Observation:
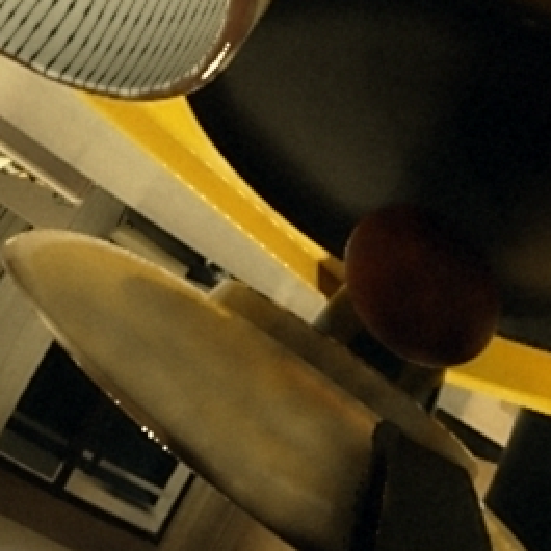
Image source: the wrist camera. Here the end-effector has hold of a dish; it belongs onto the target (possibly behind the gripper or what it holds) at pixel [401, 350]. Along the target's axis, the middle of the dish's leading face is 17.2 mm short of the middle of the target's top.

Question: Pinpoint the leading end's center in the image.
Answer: (350, 380)
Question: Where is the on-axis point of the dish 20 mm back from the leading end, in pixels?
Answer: (305, 438)
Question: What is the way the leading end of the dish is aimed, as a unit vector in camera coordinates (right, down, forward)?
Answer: [0.61, -0.75, 0.25]
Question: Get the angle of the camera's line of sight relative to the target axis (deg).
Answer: 78.8
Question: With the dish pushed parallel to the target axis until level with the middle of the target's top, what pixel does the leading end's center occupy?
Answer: (379, 326)
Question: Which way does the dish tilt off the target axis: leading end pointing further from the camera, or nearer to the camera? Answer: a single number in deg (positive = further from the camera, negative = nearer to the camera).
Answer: 0.5
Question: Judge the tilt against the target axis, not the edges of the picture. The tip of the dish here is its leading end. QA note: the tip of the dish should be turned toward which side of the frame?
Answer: Left
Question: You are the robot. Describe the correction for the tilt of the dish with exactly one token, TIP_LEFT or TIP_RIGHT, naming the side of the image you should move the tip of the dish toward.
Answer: TIP_LEFT
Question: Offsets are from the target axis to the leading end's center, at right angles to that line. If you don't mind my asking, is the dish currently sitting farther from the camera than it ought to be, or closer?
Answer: closer
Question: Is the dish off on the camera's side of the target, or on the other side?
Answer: the camera's side
